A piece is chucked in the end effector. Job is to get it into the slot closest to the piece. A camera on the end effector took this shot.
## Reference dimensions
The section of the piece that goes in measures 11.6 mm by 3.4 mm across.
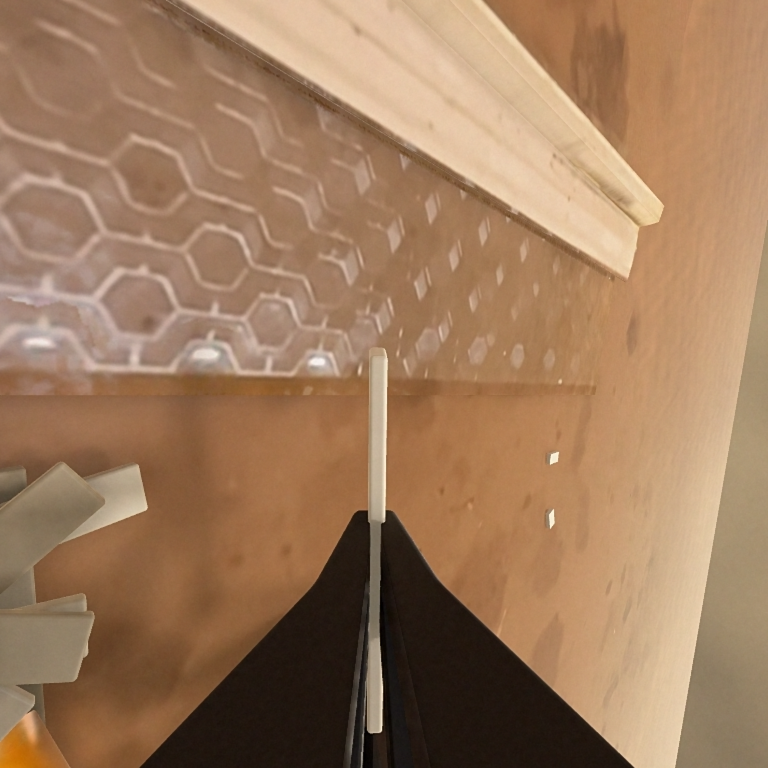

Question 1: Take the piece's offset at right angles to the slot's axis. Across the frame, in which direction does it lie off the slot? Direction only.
right
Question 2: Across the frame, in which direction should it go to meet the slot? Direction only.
left
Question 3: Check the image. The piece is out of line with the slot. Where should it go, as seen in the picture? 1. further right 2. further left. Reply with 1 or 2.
2
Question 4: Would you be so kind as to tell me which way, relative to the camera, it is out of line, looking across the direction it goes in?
Toward the camera
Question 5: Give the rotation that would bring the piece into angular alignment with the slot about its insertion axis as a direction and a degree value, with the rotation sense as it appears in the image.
anticlockwise 10 deg
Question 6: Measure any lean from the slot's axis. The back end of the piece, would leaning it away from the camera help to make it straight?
Yes
